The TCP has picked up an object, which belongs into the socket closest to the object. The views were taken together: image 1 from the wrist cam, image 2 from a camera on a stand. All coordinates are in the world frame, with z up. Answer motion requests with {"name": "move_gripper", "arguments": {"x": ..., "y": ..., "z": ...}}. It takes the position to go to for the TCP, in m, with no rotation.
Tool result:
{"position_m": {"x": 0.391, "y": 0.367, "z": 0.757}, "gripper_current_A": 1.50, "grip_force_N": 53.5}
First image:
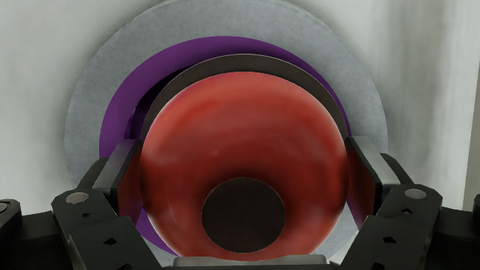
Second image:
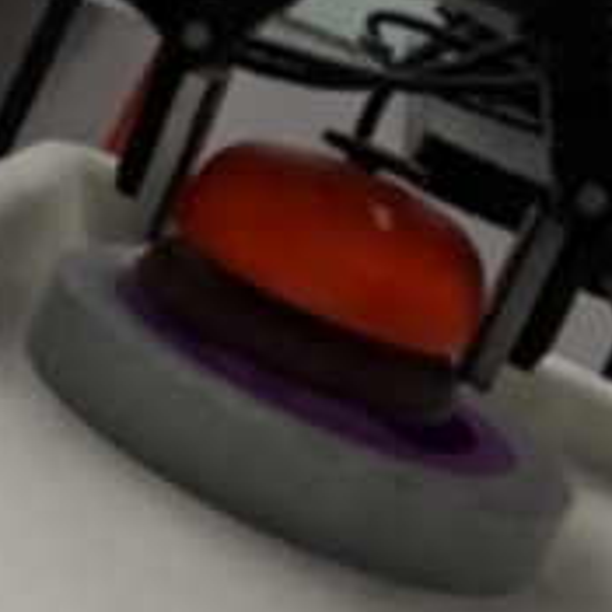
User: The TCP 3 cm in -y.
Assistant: {"name": "move_gripper", "arguments": {"x": 0.391, "y": 0.337, "z": 0.757}}
